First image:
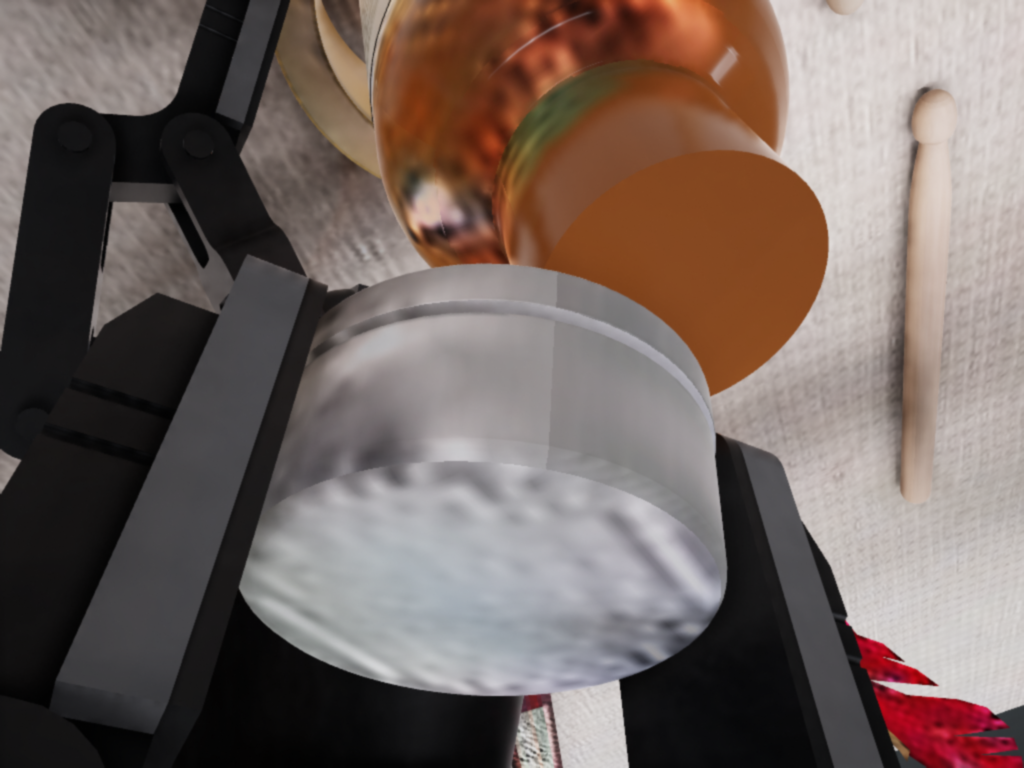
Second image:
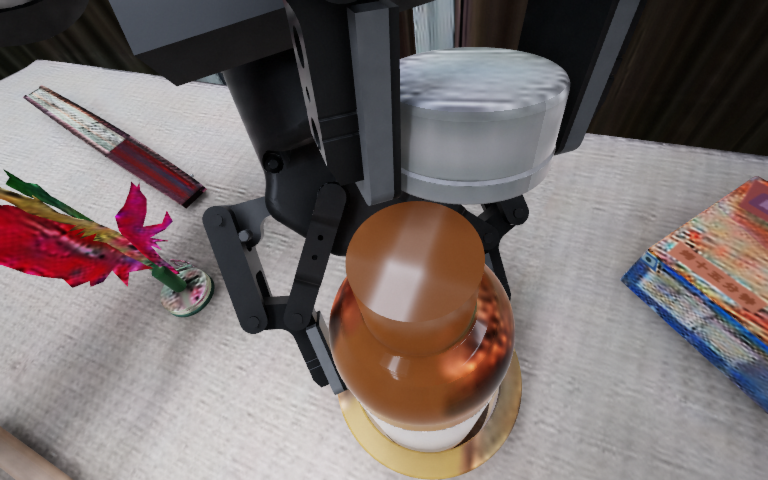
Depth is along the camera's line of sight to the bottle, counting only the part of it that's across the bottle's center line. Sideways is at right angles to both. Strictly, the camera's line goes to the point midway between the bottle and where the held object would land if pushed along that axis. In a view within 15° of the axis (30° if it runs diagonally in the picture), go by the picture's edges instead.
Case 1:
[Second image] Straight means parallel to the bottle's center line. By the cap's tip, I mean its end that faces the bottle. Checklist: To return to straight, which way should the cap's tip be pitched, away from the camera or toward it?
The tip should be pitched 15° away from the camera.
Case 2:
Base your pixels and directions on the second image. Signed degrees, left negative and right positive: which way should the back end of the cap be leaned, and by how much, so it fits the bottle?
-3°
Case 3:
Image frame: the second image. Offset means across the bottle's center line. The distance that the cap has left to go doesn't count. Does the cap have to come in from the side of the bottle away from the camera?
Yes
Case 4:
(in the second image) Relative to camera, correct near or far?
Near
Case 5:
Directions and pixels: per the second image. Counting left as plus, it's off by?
-11.9 mm
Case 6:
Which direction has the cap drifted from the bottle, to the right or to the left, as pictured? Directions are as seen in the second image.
It has drifted to the right.
